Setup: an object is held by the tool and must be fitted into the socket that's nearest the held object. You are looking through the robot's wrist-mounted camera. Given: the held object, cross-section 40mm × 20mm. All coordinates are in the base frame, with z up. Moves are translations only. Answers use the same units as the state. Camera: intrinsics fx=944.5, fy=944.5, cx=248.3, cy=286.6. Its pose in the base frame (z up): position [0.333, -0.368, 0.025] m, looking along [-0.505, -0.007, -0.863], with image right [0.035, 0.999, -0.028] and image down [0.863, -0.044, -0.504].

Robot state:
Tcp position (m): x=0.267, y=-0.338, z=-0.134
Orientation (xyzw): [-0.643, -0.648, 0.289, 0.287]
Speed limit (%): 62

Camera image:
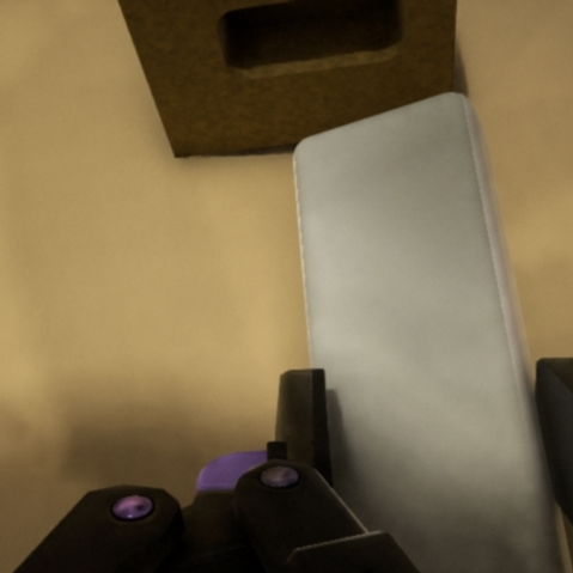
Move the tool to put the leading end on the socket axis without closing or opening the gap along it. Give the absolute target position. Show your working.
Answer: Now at x=0.267, y=-0.338, z=-0.134
Move by x=0.000, y=-0.014, z=-0.003
x: 0.267 + 0.000 = 0.267
y: -0.338 - 0.014 = -0.352
z: -0.134 - 0.003 = -0.137
Answer: x=0.267, y=-0.352, z=-0.137
